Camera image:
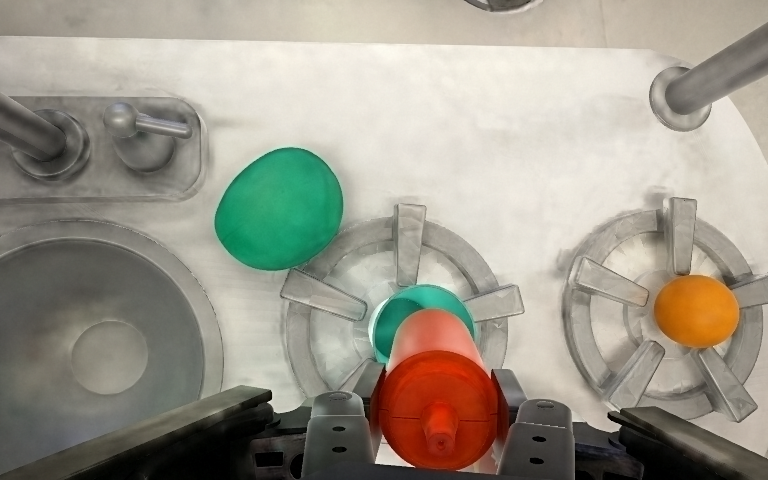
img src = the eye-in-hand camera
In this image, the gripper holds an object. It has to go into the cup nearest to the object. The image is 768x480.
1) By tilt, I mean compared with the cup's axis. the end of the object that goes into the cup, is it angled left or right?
right

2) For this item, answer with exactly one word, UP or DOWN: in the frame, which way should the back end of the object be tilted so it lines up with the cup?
UP

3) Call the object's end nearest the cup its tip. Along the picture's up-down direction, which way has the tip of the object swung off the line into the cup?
Upward

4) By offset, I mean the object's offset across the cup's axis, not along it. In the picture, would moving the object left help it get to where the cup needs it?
Yes

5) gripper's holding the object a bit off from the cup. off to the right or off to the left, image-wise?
to the right

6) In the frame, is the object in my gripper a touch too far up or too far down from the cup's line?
down

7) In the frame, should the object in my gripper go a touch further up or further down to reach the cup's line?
up

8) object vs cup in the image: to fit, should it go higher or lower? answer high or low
high
